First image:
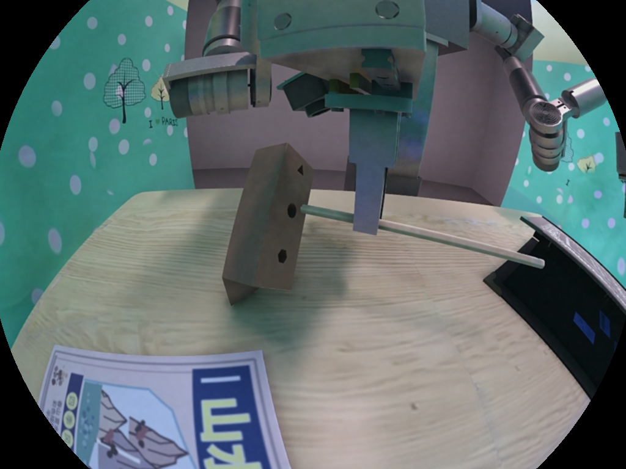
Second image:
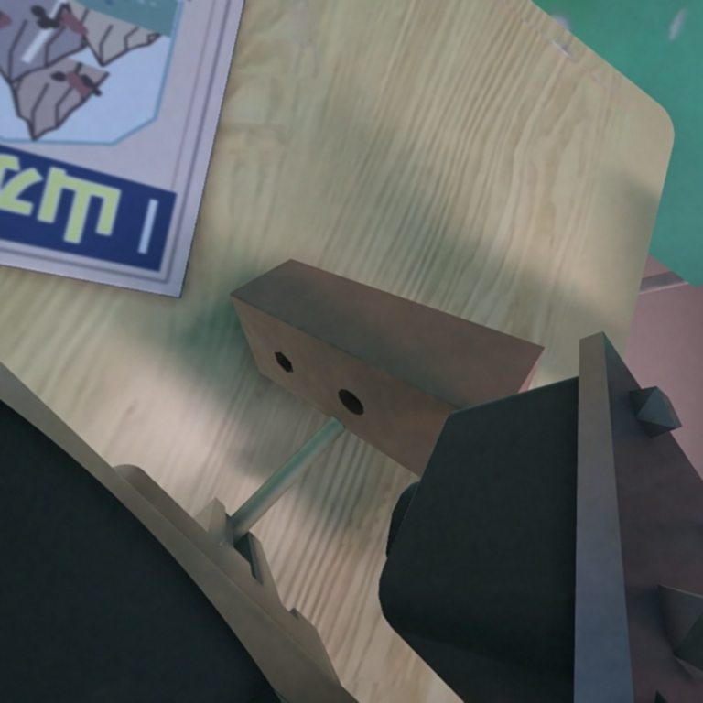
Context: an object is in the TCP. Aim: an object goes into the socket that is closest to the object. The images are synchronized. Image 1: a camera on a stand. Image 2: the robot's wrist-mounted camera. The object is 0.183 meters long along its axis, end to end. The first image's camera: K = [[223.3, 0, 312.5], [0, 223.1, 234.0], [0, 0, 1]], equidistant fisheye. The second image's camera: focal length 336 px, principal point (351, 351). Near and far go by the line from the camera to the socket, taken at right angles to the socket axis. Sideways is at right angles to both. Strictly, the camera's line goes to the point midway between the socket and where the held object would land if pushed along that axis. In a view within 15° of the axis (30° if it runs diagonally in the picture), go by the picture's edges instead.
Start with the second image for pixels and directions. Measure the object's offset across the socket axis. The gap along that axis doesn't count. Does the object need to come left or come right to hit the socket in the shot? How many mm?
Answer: Left, 2 mm
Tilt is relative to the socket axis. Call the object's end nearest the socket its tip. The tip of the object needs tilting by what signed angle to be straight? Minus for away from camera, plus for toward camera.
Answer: -12.7°
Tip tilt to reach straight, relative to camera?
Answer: 12.7° away from the camera.
